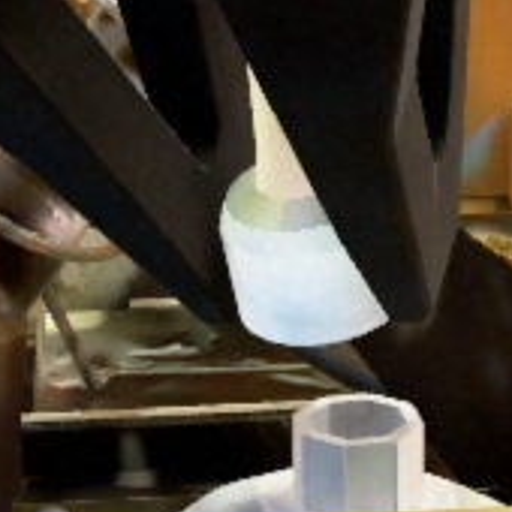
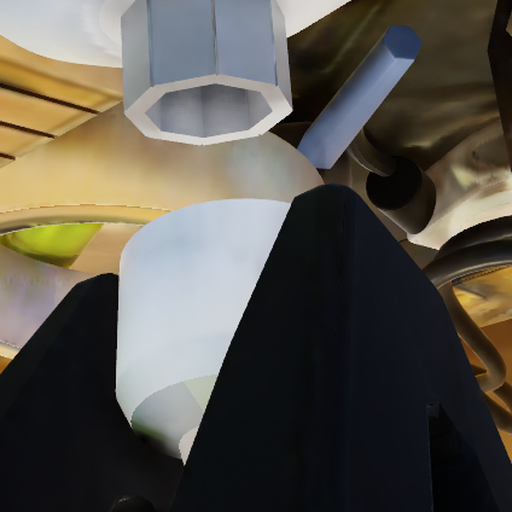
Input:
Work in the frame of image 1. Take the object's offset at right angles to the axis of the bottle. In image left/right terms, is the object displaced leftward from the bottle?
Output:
Yes
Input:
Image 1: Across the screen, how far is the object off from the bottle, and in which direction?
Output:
2.8 mm to the left
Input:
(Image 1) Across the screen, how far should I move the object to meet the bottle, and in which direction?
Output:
2.8 mm to the right
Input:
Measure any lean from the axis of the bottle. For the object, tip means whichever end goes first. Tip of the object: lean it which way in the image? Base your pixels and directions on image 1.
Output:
Left
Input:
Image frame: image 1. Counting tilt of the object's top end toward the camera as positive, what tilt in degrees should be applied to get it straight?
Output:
-11°
